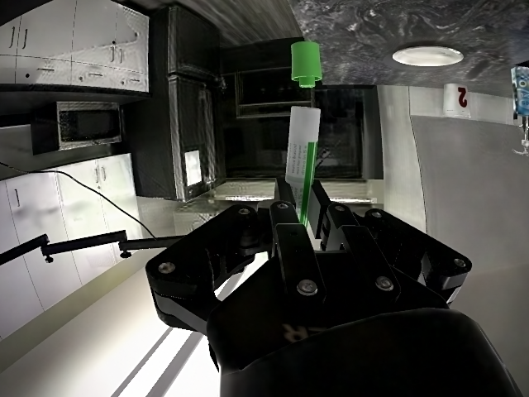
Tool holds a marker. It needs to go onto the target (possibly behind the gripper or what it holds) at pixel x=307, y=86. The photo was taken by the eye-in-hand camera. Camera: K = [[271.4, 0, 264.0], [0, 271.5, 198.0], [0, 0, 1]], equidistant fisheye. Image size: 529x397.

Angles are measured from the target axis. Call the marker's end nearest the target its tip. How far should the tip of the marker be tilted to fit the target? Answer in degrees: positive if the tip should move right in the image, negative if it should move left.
-7°
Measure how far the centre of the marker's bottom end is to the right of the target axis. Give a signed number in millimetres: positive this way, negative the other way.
-1.3
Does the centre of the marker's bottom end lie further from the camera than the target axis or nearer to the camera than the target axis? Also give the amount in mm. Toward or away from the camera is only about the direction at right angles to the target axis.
Can't tell exactly from this view: probably between 19.0 mm nearer and 3.0 mm nearer. I'd look again from closer, or from another side.
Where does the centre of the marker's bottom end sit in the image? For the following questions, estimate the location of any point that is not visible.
(306, 107)
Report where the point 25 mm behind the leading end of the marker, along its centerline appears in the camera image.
(302, 149)
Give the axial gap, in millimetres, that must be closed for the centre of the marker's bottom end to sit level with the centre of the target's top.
13.8 mm
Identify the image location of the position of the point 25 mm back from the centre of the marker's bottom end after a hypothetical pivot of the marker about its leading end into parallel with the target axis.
(307, 150)
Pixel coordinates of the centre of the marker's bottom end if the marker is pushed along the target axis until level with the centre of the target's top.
(304, 84)
